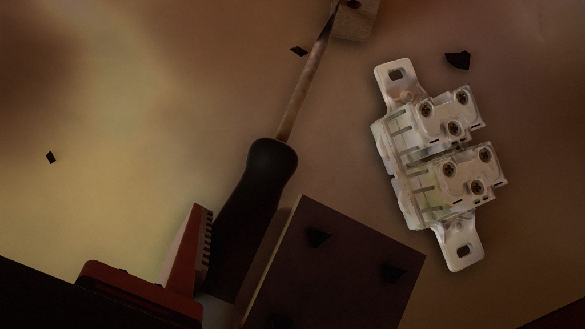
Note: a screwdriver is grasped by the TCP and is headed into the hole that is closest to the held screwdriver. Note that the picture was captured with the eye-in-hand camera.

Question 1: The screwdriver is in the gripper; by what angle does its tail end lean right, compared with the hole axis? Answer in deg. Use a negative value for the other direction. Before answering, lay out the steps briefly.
Leading end at (339, 1)
50 mm back along its center line: (292, 113)
If it were straight, that would be at (318, 122)
The difference has a component of 27.3 px left
At about 2.76 px/mm, that's 27.3 / 2.76 = 9.9 mm
Its tail end leans asin(9.9 / 50) = 11° that way, so its leading end points right
So: -11
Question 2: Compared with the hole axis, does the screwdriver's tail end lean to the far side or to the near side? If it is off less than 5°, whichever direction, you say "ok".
ok
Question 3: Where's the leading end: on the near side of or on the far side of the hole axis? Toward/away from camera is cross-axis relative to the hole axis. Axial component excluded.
near side
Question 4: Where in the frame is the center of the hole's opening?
(353, 4)
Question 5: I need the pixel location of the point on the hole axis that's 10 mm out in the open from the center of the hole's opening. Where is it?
(350, 27)
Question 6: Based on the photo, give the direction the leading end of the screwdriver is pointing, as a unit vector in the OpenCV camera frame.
[0.37, -0.89, 0.27]
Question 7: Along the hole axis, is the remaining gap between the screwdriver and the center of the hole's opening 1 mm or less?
yes
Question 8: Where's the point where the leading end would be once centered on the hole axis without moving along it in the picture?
(353, 6)
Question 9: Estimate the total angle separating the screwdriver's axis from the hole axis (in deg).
12°
